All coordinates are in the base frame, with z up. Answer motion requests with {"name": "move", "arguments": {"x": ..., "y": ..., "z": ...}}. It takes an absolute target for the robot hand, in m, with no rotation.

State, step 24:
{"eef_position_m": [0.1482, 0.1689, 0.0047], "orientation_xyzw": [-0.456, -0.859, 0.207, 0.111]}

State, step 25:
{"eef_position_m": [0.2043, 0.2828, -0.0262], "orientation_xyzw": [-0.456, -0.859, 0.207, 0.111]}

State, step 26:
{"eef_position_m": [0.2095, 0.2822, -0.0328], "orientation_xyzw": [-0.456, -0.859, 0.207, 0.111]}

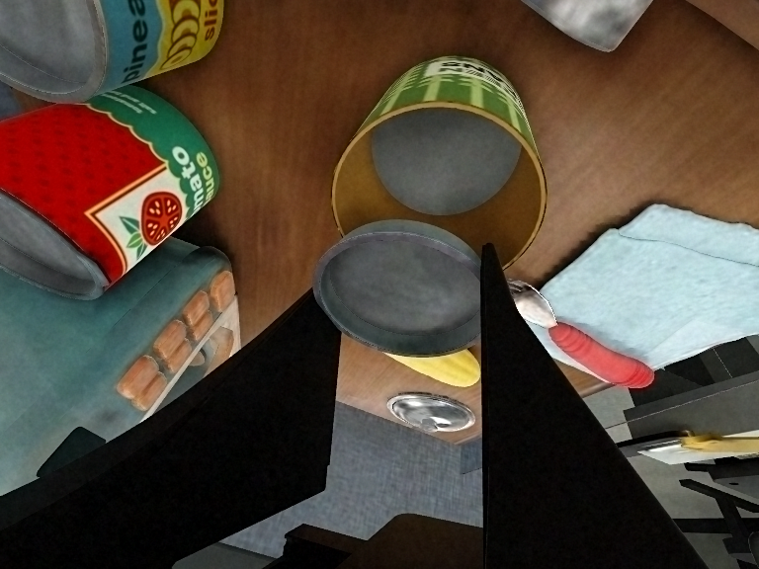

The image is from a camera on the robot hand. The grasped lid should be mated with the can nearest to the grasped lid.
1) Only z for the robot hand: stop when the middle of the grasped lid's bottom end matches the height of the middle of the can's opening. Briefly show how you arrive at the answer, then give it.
Now at [0.2095, 0.2822, -0.0328]
Move by [0.0000, 0.0000, -0.0028]
x: 0.2095 + 0.0000 = 0.2095
y: 0.2822 + 0.0000 = 0.2822
z: -0.0328 - 0.0028 = -0.0356
Final answer: {"name": "move", "arguments": {"x": 0.2095, "y": 0.2822, "z": -0.0356}}

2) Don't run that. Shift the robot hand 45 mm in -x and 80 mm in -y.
{"name": "move", "arguments": {"x": 0.1645, "y": 0.2022, "z": -0.0328}}
